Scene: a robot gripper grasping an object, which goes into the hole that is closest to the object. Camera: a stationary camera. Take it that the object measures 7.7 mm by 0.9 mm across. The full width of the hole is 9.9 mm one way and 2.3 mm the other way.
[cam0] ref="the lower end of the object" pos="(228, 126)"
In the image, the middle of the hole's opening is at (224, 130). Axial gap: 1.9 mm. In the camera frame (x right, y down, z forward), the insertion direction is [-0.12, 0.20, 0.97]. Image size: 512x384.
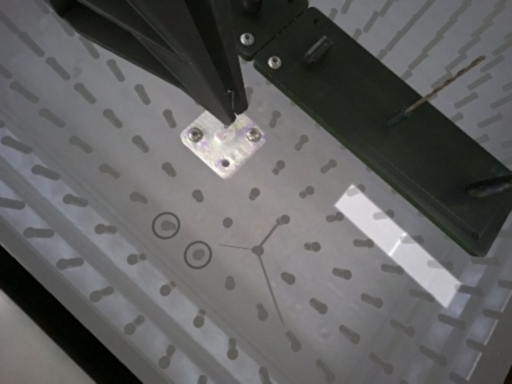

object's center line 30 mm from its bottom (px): (229, 96)
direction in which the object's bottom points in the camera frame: [-0.11, 0.19, 0.98]
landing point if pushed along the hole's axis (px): (228, 128)

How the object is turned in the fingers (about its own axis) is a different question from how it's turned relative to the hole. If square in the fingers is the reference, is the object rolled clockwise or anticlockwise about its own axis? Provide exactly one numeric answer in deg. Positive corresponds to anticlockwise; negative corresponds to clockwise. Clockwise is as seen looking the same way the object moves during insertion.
-6

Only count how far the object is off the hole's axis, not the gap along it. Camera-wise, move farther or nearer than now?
Nearer

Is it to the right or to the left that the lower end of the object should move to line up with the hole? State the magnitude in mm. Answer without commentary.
left, 3 mm

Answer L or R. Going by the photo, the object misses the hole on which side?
R

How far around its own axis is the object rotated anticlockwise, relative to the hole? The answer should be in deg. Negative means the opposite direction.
-6

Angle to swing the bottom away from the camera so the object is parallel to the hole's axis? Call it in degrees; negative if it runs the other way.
-1
